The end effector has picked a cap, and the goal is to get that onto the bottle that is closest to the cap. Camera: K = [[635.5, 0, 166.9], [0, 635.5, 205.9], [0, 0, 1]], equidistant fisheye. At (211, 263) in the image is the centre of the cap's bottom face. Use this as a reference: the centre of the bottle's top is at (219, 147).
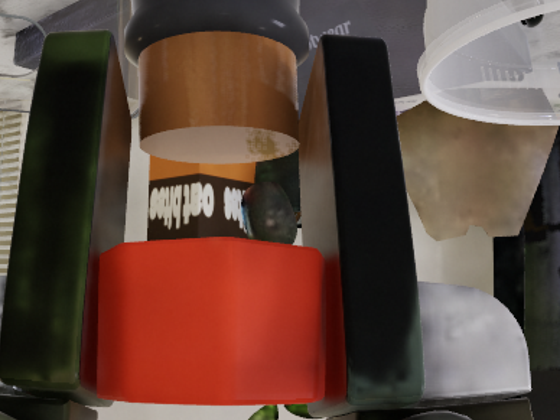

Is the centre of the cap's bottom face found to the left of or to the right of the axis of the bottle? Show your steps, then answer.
Leading end at (211, 263), bottle at (219, 147)
Gap along the axis ≈ 15.2 mm
Pushed straight on, it lands at (211, 118)
Its miss has a component of 7.4 px to the left
Scale that way ≈ 8.62 px/mm
Offset = 7.4 / 8.62 = 0.9 mm
So: left

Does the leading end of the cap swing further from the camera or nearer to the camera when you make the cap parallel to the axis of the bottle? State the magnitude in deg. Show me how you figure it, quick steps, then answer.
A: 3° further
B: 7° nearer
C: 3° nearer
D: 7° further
If it were straight, the cap would be seen about 87° from end-on
It's seen about 80° from end-on
Its tail end leans 87 - 80 = 7° nearer to the camera, so its leading end points further from the camera
So: B

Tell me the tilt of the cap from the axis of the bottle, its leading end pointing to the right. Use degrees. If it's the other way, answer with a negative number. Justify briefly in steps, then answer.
Leading end at (211, 263)
10 mm back along its center line: (210, 361)
If it were straight, that would be at (210, 360)
The difference has a component of 0.3 px to the left
At about 9.93 px/mm, that's 0.3 / 9.93 = 0.0 mm
Its tail end leans asin(0.0 / 10) = 0° that way
So: 0

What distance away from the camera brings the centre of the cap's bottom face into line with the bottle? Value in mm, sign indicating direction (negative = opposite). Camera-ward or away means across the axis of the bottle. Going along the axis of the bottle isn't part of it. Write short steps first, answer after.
Leading end at (211, 263), bottle at (219, 147)
Gap along the axis ≈ 15.2 mm
Pushed straight on, it lands at (211, 118)
Its miss has a component of 28.5 px nearer to the camera
Scale that way ≈ 2.18 px/mm
Offset = 28.5 / 2.18 = 13.1 mm
So: 13.1
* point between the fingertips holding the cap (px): (213, 80)
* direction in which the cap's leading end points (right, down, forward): [0.02, -0.96, 0.27]
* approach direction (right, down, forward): [0.01, -0.99, 0.14]
